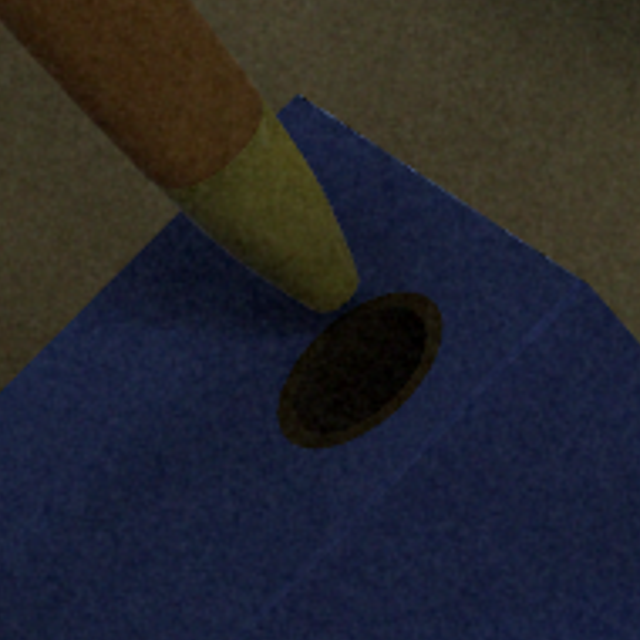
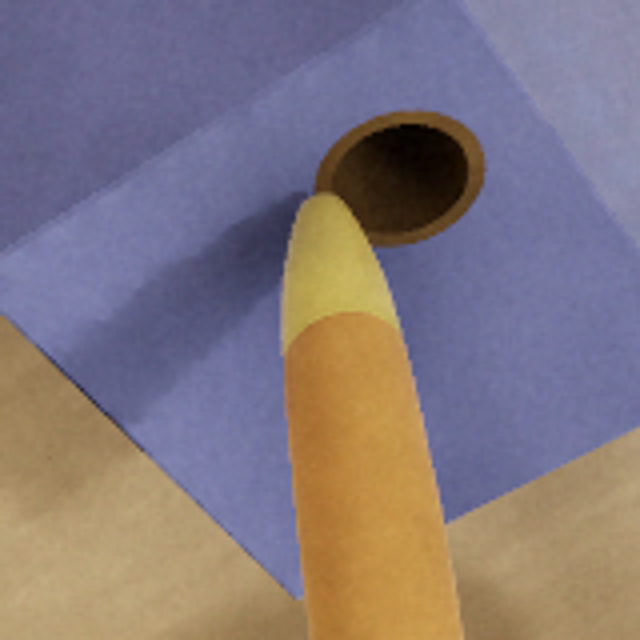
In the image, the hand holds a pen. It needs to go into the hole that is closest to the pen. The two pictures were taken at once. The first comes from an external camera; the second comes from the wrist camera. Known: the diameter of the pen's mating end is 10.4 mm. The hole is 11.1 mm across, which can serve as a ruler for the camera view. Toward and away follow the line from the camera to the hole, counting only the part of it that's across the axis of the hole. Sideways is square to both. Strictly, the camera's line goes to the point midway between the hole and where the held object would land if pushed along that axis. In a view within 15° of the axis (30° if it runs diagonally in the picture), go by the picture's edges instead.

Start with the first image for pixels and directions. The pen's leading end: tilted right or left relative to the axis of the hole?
Left
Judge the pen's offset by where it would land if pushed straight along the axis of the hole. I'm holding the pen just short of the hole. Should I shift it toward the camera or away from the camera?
I should shift it toward the camera.
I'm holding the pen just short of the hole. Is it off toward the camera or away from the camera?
It's off away from the camera.
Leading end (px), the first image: [336, 292]
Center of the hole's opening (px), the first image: [359, 369]
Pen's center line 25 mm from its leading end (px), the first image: [131, 49]
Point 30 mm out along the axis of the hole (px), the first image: [95, 84]
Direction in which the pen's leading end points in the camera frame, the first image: [0.49, 0.67, 0.57]
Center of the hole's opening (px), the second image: [399, 180]
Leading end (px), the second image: [321, 212]
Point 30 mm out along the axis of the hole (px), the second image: [449, 466]
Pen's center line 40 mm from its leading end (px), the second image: [378, 594]
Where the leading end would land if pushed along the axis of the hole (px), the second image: [318, 193]
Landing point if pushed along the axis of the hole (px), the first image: [353, 311]
